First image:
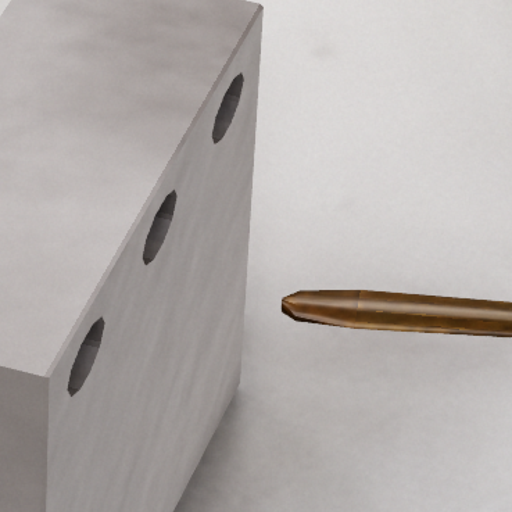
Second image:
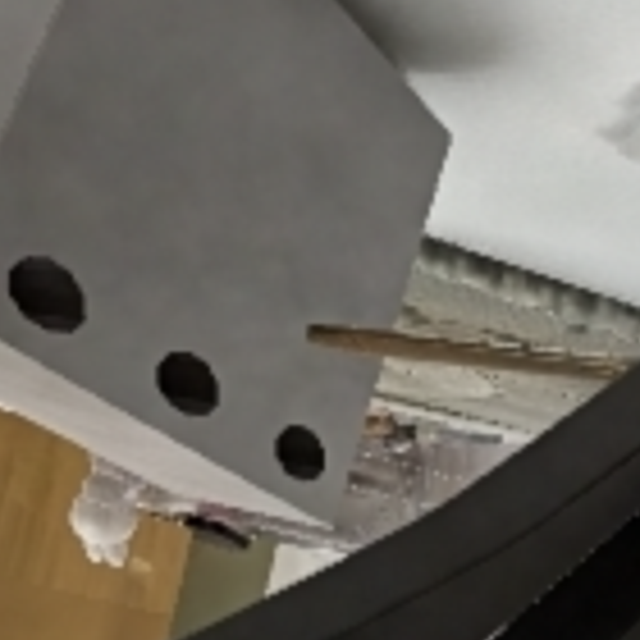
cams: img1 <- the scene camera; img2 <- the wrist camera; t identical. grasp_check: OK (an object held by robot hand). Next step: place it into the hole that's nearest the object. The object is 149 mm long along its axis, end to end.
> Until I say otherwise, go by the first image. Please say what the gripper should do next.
Swing the object's rear end 10° toward the bottom of the picture and 6° to the near side, pivoting on its leading end. Shift the object 5.8 mm toward the top of the picture and 5.7 mm to the near side. Then push it straight in.
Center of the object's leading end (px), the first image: (281, 304)
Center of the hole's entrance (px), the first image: (159, 228)
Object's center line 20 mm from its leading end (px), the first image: (438, 314)
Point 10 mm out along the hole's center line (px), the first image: (234, 246)
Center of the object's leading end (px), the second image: (312, 335)
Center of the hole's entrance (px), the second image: (189, 383)
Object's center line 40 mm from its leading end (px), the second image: (586, 368)
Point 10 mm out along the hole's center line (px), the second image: (251, 394)
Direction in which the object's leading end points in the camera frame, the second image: [-0.70, -0.05, 0.71]
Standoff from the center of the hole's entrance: 16.4 mm
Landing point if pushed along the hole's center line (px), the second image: (206, 322)
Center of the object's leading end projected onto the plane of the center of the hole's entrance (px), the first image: (159, 274)
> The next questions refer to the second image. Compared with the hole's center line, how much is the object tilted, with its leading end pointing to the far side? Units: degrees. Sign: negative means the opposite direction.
12
